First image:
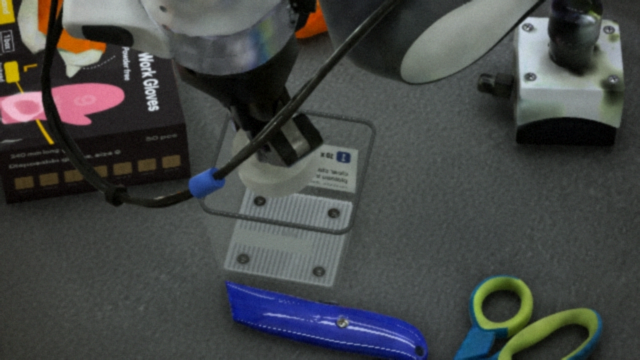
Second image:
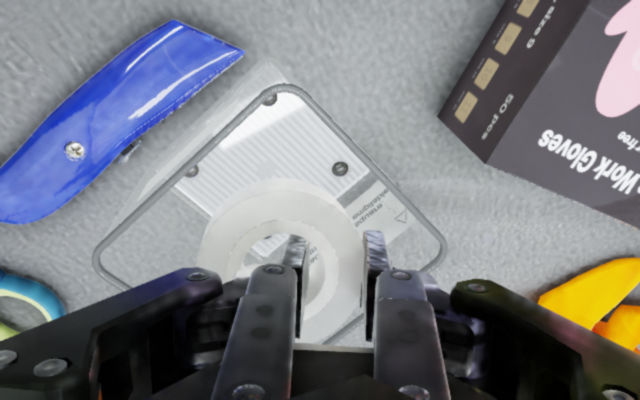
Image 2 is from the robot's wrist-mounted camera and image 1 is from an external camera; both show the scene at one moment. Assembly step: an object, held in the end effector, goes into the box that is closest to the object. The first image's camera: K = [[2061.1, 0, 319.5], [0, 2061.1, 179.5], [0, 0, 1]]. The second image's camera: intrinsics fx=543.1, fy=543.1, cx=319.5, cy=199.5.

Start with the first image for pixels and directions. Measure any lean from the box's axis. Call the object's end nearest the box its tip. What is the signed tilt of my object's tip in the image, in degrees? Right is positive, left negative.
11°
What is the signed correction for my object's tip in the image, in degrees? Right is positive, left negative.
-11°
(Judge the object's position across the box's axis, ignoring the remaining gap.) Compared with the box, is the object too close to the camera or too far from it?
Too close
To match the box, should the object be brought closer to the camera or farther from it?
Farther
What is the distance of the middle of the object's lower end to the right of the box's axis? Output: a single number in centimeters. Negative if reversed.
-0.68
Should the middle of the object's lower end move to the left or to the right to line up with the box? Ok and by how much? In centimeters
Right, 0.68 cm
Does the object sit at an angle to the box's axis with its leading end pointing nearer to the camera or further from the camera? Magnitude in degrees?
Further, 11°
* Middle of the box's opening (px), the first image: (289, 164)
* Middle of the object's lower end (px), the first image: (278, 161)
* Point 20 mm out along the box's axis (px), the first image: (289, 143)
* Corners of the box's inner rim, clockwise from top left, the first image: (234, 100), (374, 122), (347, 231), (200, 207)
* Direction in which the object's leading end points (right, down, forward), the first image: [0.18, 0.48, 0.86]
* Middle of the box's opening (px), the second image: (279, 258)
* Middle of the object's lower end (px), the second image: (280, 253)
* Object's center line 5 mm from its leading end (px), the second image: (281, 258)
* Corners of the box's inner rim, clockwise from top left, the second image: (87, 264), (285, 81), (451, 253), (274, 385)
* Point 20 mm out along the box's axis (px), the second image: (284, 293)
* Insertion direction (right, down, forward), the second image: [-0.15, -0.50, 0.86]
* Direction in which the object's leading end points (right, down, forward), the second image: [-0.11, -0.25, 0.96]
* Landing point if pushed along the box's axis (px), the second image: (278, 239)
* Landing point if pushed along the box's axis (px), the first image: (278, 169)
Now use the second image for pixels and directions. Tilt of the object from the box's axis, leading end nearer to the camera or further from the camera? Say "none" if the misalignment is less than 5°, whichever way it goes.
Further
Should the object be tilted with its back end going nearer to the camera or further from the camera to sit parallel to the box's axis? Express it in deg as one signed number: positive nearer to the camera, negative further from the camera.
-16
